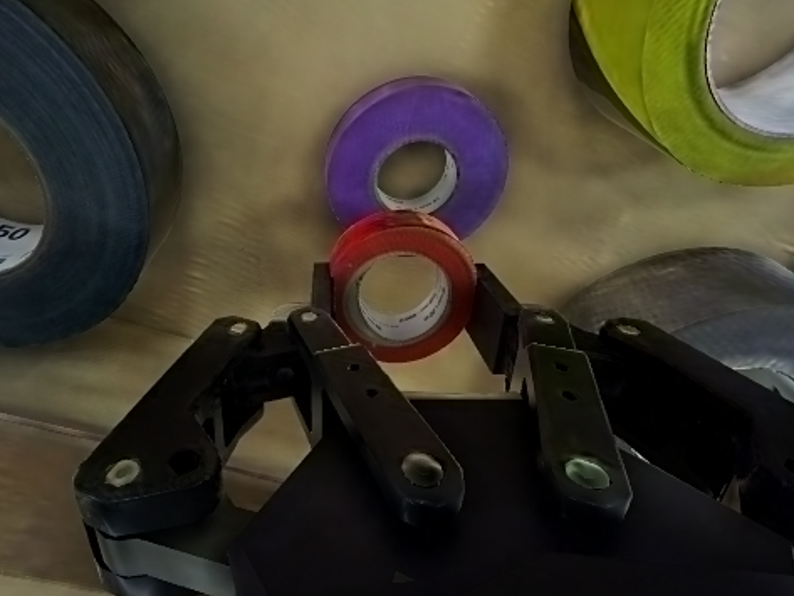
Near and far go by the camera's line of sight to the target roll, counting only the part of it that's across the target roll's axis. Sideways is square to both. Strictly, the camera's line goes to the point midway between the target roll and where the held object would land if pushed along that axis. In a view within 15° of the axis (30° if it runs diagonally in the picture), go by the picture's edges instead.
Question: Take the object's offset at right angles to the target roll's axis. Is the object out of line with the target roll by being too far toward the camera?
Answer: No

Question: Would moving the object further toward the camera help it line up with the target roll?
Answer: Yes

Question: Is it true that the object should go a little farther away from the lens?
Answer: No

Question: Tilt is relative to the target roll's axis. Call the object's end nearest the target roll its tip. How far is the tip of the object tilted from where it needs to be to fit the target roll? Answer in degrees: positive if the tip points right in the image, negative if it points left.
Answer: -3°

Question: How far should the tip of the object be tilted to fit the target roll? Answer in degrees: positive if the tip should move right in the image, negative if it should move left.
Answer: +3°

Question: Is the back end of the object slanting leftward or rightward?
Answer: It slants rightward.

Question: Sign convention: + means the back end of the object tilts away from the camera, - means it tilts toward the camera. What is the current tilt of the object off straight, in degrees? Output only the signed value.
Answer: -7

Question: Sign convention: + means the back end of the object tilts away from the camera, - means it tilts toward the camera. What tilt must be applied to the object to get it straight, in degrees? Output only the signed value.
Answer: +7

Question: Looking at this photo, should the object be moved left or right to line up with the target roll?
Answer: It should be moved right.

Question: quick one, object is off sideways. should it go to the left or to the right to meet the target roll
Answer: to the right
